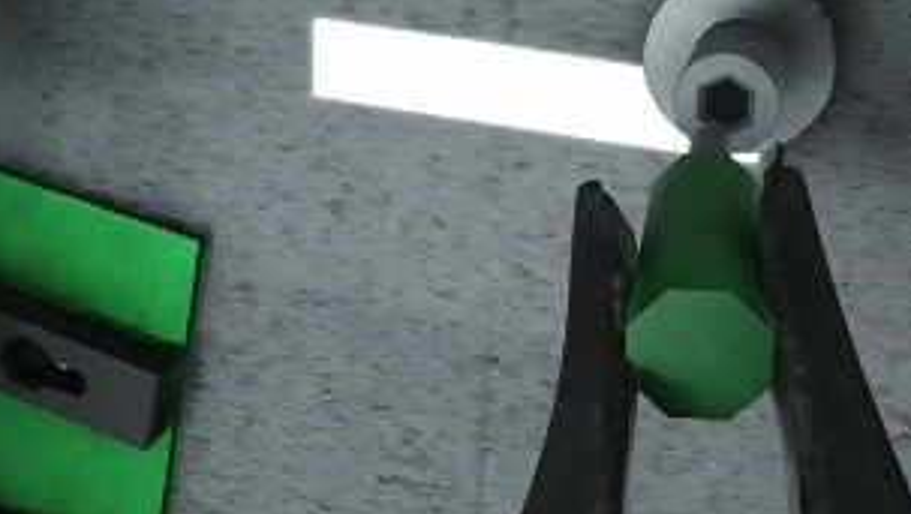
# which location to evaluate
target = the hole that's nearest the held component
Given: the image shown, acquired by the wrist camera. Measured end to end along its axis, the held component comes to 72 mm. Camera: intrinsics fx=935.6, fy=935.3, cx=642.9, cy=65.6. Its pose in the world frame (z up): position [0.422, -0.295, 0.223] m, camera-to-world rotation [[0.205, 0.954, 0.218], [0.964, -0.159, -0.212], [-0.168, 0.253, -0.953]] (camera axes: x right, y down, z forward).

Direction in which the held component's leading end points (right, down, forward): [0.08, -0.27, 0.96]

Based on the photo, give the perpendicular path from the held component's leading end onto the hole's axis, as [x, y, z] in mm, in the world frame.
[2.0, 0.7, 0.0]
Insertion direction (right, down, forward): [0.17, -0.25, 0.95]
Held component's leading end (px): [709, 131]
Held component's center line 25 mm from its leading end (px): [707, 185]

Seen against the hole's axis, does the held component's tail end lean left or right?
Right

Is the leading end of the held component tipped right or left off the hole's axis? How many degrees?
5 deg left
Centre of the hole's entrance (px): [725, 104]
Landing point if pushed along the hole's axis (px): [720, 96]
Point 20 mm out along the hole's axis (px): [716, 136]
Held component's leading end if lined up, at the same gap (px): [715, 141]

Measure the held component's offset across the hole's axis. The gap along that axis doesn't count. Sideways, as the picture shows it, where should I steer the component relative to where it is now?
Further right

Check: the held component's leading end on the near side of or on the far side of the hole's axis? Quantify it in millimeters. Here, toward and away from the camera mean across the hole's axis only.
1 mm to the near side

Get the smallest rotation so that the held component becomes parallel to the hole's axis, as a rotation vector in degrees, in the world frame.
[5, -2, 0]
